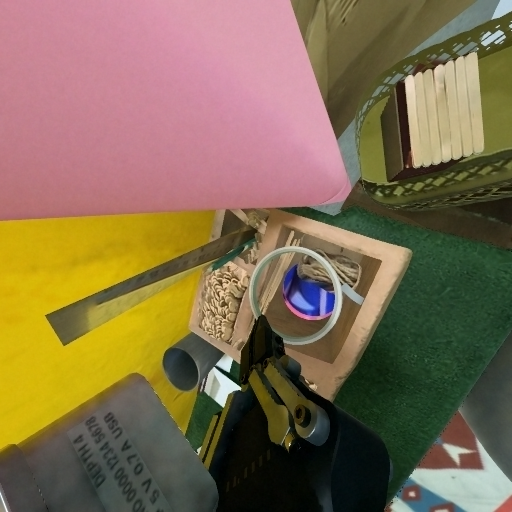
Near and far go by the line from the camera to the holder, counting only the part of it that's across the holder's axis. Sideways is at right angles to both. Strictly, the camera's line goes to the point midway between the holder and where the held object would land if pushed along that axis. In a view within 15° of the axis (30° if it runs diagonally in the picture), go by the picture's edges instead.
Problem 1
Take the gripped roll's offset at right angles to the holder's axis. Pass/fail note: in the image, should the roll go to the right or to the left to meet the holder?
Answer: To the right
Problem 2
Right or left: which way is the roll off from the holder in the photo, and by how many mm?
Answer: Left, 13 mm
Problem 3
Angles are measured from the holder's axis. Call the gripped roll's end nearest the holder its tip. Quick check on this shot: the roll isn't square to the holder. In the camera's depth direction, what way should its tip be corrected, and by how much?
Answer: Toward the camera, 9°
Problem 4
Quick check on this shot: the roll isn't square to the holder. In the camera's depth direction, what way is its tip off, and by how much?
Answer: Away from the camera, 9°
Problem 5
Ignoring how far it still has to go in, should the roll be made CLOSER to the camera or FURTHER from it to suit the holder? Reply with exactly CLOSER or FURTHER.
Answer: FURTHER
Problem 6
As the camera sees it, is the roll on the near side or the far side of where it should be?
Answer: the near side
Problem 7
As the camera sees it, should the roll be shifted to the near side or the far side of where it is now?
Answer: the far side
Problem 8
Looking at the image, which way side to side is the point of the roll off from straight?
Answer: Right
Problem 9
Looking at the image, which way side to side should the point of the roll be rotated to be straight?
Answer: Left
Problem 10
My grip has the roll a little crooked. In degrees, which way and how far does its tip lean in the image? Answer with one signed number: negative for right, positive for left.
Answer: -15°
